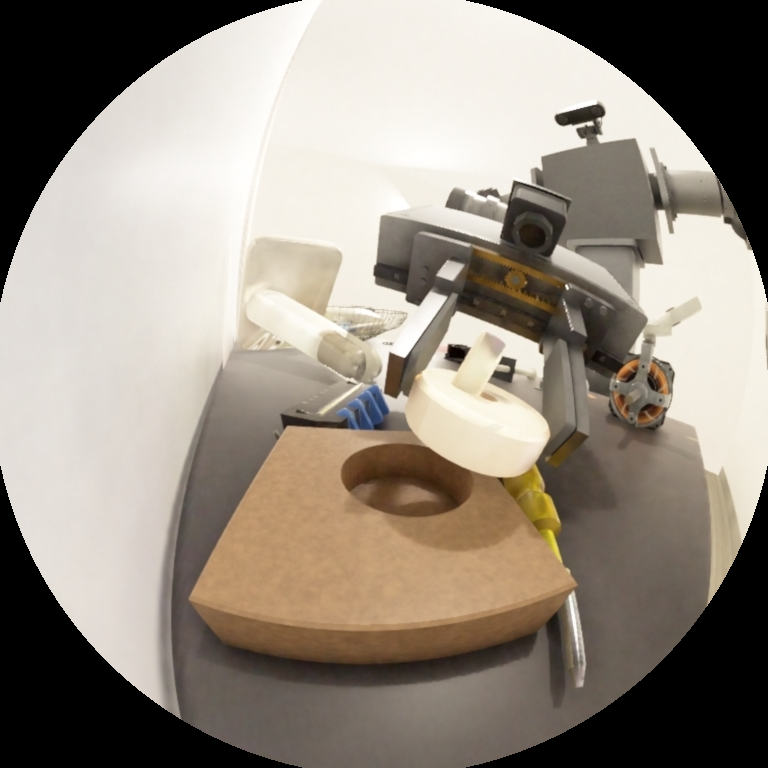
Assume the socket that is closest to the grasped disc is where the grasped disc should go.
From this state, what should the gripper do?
Tilt the grasped disc's tail end 14 degrees to the left and 2 degrees away from the viewer, pivoting on its bottom. Shift the grasped disc 17 mm to the left. Then guide it straight in.
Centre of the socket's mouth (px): [408, 472]
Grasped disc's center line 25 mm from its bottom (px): [504, 353]
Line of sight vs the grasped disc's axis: 68 degrees
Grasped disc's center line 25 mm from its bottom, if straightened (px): [483, 347]
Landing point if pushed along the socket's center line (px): [460, 481]
